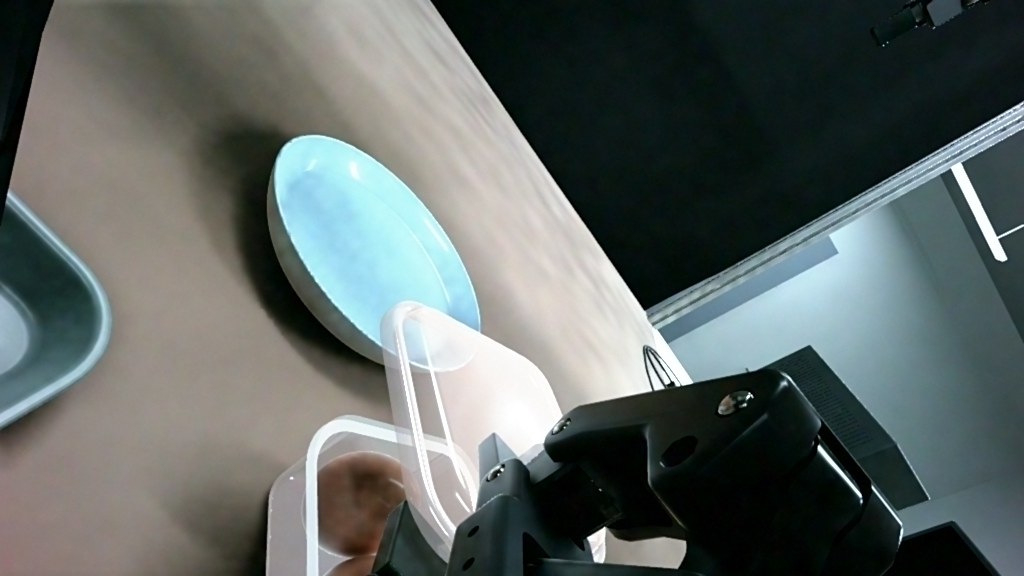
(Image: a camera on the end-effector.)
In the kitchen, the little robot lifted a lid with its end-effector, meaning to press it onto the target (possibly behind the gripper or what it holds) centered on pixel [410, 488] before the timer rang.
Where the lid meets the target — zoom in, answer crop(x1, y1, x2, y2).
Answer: crop(280, 116, 740, 576)
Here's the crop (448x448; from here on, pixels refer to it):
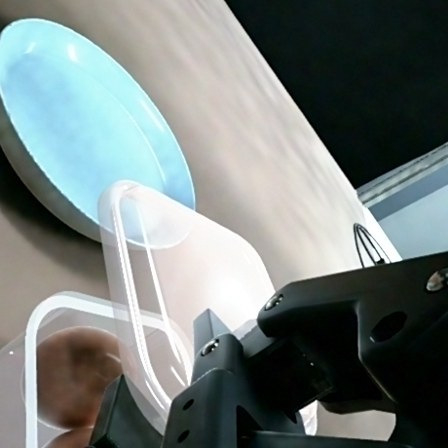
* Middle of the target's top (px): (126, 362)
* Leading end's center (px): (207, 312)
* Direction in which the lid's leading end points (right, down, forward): [-0.75, 0.59, 0.29]
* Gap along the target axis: 3.98 cm
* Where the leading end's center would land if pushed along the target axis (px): (133, 351)

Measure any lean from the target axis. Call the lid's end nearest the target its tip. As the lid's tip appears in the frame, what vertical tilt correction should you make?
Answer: Tip tilted up

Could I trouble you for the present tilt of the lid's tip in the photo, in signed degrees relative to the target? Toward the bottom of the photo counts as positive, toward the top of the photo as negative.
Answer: +6°

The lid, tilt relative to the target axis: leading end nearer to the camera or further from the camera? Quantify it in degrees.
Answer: 0°

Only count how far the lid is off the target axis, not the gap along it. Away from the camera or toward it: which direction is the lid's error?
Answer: Away from the camera.
